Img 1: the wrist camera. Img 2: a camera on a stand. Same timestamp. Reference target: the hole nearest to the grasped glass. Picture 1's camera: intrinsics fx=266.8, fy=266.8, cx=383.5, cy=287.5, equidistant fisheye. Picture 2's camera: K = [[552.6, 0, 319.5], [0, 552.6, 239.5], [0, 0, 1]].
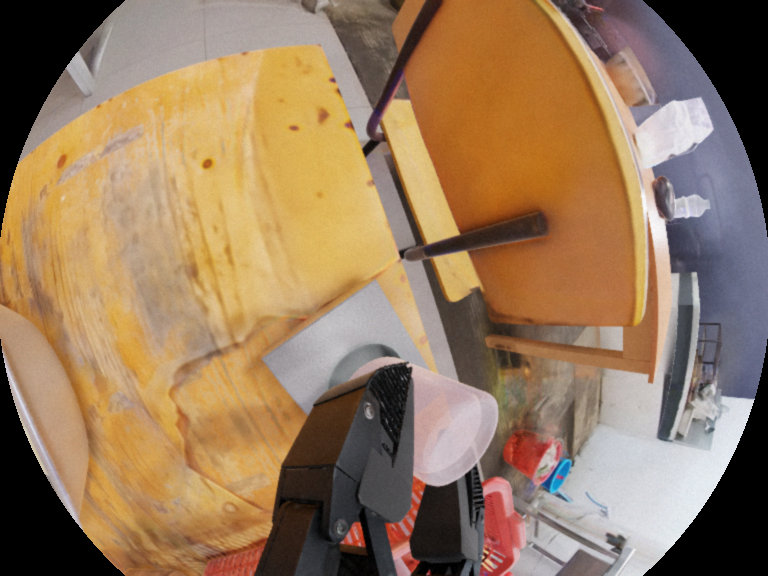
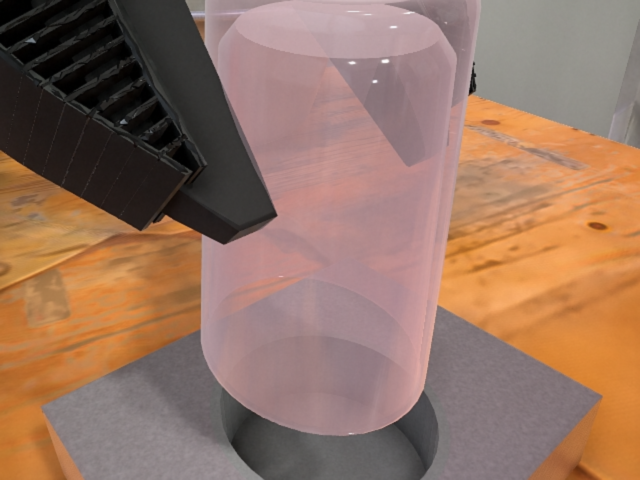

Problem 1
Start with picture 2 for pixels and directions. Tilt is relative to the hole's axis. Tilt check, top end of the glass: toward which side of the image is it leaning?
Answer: Right

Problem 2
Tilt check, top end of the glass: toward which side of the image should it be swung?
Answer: Left

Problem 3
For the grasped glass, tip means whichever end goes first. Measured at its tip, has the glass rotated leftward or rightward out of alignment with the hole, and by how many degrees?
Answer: Leftward, 3°

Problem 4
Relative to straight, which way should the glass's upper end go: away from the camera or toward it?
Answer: Its upper end should go away from the camera.

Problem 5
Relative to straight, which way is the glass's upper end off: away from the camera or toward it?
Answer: Its upper end is off toward the camera.

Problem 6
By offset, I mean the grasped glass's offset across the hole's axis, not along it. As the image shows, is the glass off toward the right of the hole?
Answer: No

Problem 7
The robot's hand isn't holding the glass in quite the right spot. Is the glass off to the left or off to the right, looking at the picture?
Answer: It's off to the left.

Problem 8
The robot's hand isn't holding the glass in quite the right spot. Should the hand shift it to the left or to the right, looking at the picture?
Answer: It should shift it to the right.
